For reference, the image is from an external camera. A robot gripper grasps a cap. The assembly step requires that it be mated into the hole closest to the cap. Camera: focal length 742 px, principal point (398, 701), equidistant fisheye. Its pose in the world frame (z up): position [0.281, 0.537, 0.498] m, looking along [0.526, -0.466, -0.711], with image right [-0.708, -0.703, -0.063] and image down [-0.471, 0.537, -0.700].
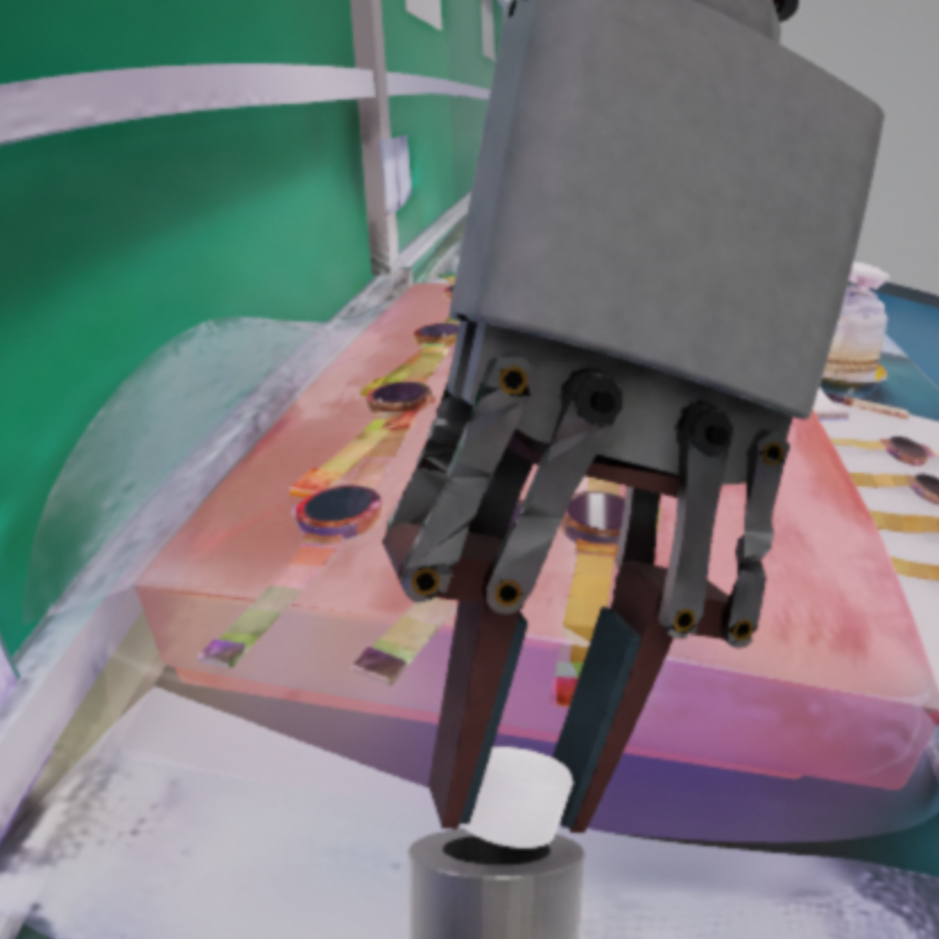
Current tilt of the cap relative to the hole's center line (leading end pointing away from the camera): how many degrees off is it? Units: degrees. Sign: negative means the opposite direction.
10
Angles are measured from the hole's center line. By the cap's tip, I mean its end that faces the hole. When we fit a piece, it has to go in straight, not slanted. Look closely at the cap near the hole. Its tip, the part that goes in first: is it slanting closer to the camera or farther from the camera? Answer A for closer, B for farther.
B
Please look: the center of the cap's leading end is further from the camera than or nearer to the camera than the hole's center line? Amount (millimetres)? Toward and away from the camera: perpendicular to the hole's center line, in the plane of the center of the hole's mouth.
Hard to tell from this view: probably between 4.0 mm nearer and 6.0 mm further. I'd look again from closer, or from another side.
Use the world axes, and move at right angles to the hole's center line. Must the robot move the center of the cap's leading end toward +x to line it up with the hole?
Yes
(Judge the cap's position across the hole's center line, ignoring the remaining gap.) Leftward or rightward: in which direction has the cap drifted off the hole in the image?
Rightward
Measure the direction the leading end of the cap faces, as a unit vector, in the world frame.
[-0.19, 0.49, -0.85]
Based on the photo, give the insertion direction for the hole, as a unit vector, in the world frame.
[-0.43, 0.49, -0.76]
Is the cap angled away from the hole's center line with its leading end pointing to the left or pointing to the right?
Left
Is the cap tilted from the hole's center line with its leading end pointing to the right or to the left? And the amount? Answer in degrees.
Left, 11°
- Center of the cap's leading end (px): (506, 824)
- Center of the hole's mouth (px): (496, 848)
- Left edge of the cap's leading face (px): (456, 814)
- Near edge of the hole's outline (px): (495, 865)
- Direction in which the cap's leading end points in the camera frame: [-0.16, 0.95, 0.27]
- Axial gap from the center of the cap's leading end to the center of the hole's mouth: 7.7 mm
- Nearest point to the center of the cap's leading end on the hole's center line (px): (497, 822)
